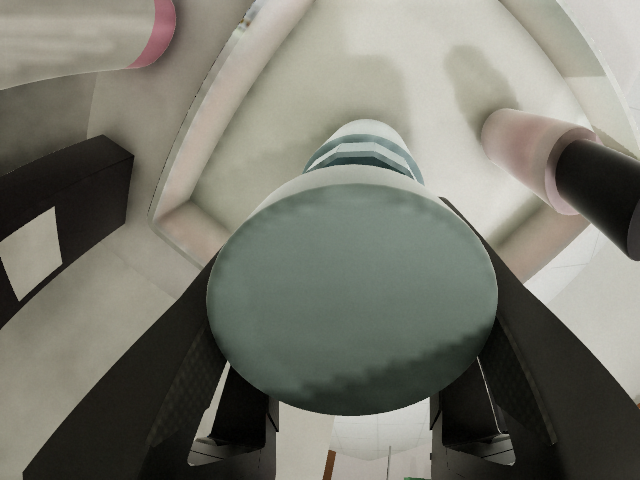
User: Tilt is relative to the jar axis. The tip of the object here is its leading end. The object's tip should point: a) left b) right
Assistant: b
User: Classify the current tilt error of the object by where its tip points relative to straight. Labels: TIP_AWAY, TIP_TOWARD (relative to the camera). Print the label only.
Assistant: TIP_AWAY
